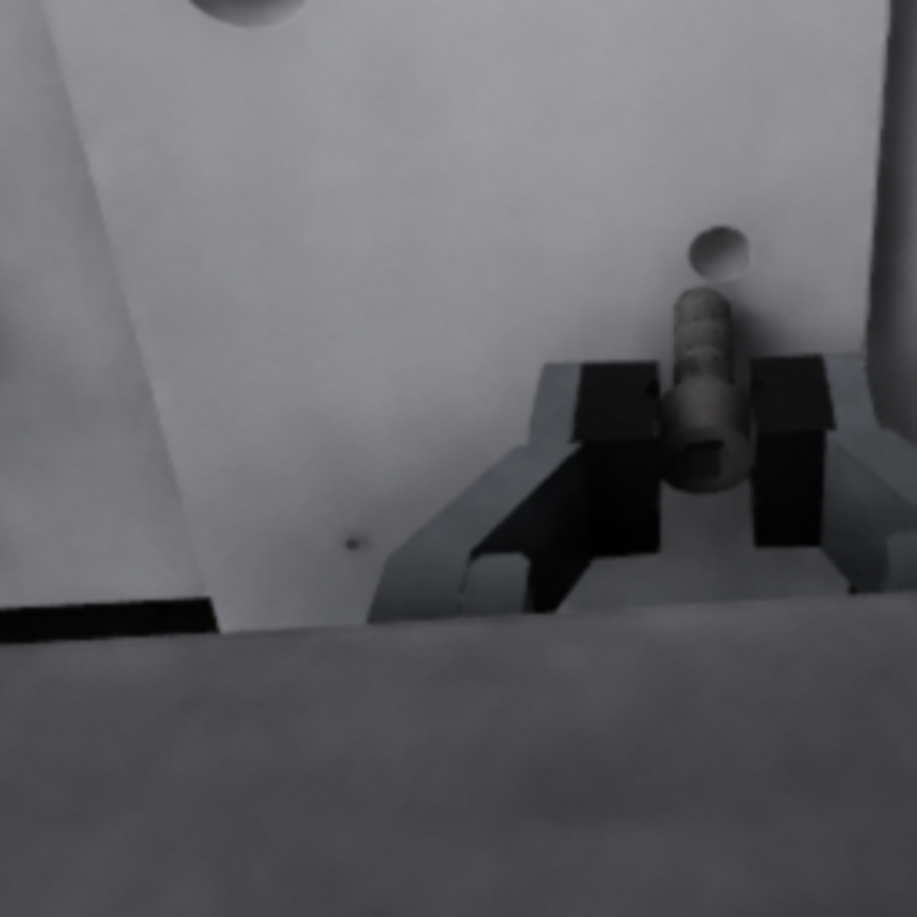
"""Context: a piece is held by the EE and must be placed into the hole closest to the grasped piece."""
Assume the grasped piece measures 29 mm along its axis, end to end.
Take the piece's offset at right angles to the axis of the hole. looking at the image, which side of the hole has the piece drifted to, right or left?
left

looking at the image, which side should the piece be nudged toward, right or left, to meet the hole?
right

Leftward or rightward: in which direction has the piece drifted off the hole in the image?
Leftward

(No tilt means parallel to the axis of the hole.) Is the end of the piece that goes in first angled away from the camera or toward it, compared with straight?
toward

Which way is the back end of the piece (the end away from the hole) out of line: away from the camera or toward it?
Away from the camera

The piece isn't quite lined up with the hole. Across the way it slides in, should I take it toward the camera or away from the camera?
toward

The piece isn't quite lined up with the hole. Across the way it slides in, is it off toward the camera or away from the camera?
away
